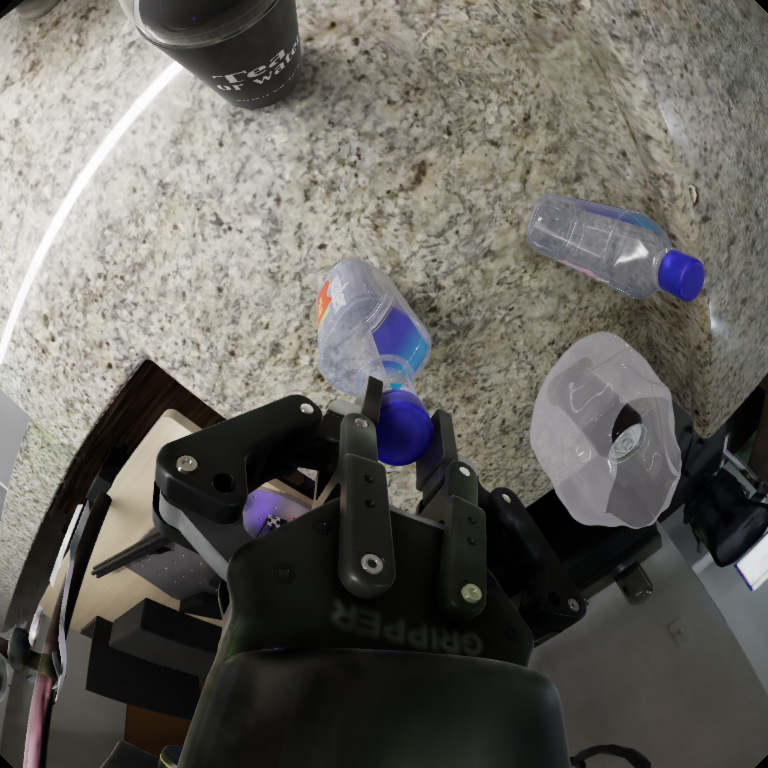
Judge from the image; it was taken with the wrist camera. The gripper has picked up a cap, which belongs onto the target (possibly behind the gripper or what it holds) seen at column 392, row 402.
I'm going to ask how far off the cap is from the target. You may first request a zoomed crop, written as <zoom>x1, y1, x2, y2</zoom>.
<zoom>320, 340, 470, 490</zoom>
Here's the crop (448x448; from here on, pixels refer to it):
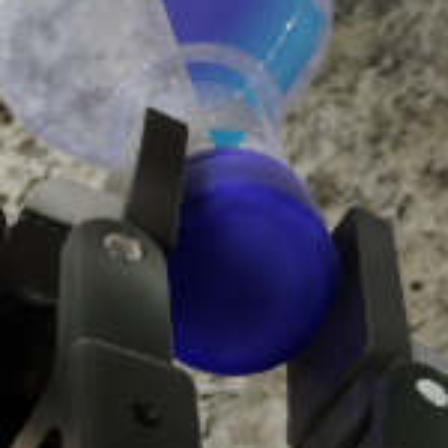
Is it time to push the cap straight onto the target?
No. Tilt the cap's tail end 19 deg away from the viewer, pivoting on its leading end. Move the cap 1.1 mm to the right and 3.1 mm toward the viewer. Then guide it straight on.
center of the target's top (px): (215, 185)
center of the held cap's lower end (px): (225, 239)
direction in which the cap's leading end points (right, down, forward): [-0.06, -0.24, 0.97]
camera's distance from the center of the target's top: 18.3 cm
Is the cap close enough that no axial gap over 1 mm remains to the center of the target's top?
no
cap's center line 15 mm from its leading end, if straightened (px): (245, 299)
